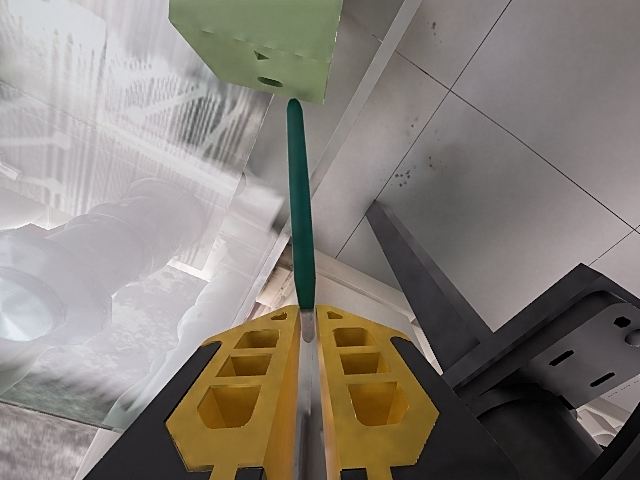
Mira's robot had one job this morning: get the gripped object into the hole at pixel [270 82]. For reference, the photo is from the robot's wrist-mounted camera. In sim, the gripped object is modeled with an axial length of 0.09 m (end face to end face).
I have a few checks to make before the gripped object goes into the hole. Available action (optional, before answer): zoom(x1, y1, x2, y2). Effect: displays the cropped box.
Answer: zoom(230, 60, 370, 200)
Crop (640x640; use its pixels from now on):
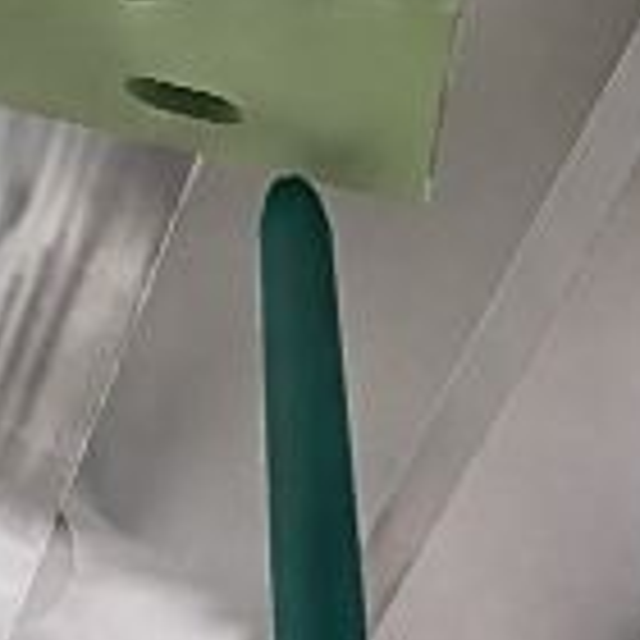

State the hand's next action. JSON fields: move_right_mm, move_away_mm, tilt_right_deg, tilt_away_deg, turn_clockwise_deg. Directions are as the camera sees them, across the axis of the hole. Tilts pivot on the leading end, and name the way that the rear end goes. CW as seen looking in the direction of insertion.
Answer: {"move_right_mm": -7.7, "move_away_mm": -2.8, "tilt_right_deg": -14, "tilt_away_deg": 2, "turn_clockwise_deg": 0}

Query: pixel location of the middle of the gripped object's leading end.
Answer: (291, 180)

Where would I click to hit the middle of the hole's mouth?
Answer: (184, 101)

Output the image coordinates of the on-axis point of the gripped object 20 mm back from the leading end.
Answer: (310, 477)

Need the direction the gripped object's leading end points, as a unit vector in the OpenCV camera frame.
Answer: [-0.05, -0.97, -0.24]

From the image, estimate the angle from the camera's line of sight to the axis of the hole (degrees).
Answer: 71

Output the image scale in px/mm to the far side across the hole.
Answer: 5.8

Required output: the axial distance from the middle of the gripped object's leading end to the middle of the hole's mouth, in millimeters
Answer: 1.9

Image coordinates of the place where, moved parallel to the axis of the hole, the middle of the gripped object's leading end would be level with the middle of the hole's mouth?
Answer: (296, 151)
